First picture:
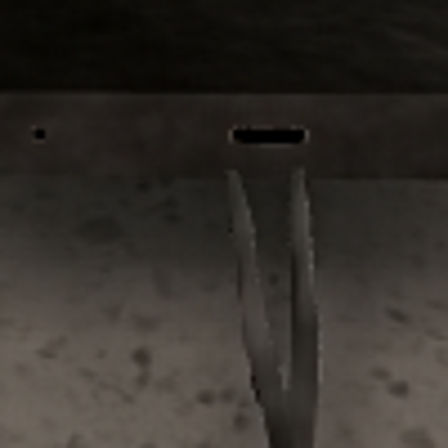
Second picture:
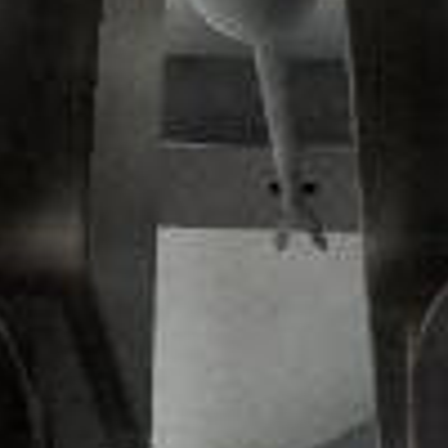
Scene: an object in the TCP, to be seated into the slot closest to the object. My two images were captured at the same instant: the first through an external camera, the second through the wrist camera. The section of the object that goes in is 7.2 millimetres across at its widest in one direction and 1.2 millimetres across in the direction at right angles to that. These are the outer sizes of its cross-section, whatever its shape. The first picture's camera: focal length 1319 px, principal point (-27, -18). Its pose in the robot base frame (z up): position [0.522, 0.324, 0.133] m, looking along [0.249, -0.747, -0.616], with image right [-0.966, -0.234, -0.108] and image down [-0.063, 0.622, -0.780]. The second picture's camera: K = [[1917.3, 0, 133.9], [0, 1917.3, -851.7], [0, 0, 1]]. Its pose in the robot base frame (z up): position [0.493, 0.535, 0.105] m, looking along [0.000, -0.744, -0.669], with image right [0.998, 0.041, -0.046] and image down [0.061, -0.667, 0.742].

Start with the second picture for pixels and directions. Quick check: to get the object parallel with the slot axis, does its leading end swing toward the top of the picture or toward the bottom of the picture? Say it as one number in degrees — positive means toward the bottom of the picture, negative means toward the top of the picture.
-10

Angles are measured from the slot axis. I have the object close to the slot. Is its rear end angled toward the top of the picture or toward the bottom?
Top
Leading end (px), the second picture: (301, 248)
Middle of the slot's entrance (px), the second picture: (292, 189)
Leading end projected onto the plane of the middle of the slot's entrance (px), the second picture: (302, 241)
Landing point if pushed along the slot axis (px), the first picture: (256, 81)
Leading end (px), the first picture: (264, 171)
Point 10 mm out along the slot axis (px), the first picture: (273, 184)

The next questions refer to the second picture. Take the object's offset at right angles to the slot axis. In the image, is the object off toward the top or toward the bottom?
Bottom
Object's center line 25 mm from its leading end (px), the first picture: (286, 383)
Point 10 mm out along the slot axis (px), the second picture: (291, 192)
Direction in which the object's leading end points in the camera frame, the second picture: [0.09, 0.60, 0.80]

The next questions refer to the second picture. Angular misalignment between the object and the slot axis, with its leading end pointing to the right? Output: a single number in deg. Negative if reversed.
1
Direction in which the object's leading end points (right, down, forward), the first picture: [0.12, -0.55, 0.83]
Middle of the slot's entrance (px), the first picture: (268, 135)

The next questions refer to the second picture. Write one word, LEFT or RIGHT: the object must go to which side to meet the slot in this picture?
LEFT

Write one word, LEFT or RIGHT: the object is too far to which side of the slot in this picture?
RIGHT
